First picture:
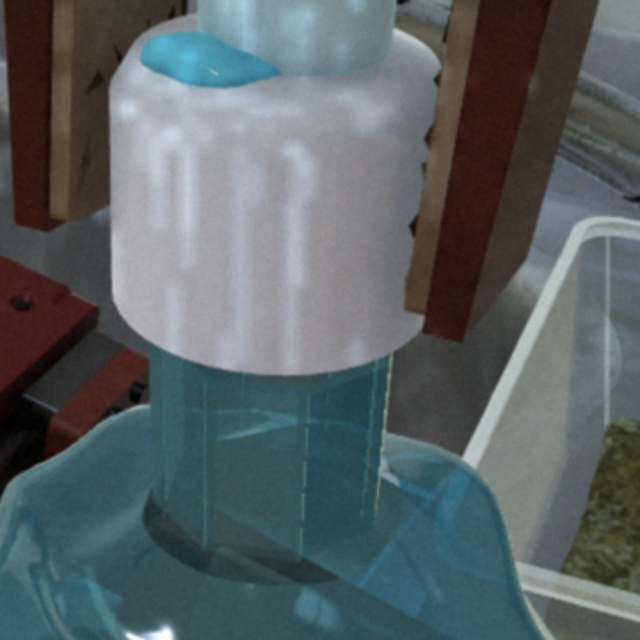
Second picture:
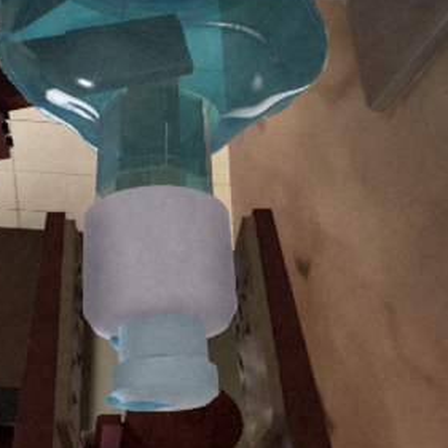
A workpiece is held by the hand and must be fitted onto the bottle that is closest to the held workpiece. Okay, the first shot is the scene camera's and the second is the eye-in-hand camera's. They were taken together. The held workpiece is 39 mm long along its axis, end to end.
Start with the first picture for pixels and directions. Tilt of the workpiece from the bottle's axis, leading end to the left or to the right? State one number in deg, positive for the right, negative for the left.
-1
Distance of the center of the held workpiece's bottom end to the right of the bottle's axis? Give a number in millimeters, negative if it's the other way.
-0.5
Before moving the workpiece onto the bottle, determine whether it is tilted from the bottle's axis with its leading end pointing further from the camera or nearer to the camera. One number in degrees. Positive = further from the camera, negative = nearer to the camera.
1
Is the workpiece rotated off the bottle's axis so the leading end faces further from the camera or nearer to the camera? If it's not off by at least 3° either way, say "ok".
ok
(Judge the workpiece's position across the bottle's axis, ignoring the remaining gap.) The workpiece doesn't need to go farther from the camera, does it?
Yes, it does.
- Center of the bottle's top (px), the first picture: (274, 327)
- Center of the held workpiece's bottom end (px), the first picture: (271, 287)
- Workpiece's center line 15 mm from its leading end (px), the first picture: (280, 142)
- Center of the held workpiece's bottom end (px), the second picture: (156, 221)
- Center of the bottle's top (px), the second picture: (155, 195)
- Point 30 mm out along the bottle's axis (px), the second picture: (157, 331)
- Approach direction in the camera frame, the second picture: [0.01, -0.89, 0.46]
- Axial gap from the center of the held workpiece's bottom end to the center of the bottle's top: 5.4 mm
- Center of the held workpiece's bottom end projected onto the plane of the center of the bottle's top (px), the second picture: (156, 199)
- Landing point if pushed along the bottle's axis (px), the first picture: (270, 335)
